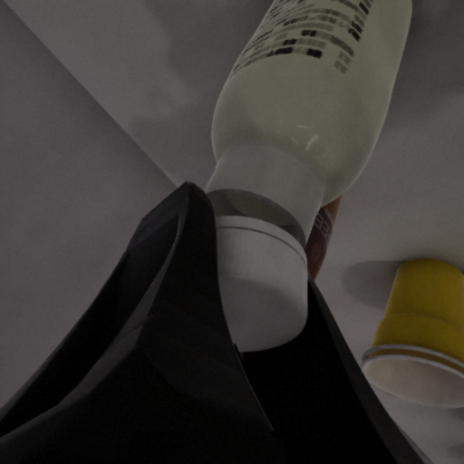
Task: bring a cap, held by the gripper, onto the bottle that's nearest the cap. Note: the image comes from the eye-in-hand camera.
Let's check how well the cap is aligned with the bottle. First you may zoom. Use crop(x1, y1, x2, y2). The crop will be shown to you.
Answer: crop(130, 140, 380, 390)
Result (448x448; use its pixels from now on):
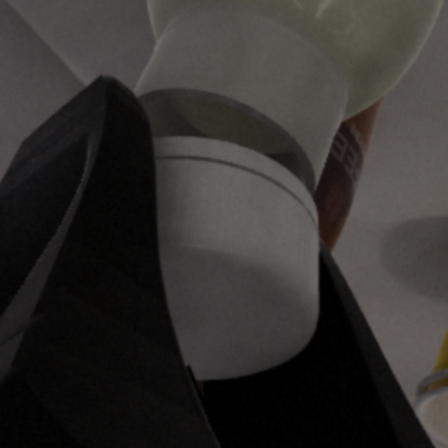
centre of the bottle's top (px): (214, 162)
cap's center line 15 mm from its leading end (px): (183, 306)
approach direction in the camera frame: [0.35, -0.76, 0.55]
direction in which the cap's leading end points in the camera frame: [0.08, -0.75, 0.66]
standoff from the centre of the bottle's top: 10.6 mm
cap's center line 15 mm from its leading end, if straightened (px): (155, 305)
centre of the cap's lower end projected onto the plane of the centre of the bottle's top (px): (213, 171)

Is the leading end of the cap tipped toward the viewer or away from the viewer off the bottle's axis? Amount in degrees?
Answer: away, 8.6°

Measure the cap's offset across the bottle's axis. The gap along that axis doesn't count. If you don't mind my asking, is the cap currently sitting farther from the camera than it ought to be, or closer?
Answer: farther
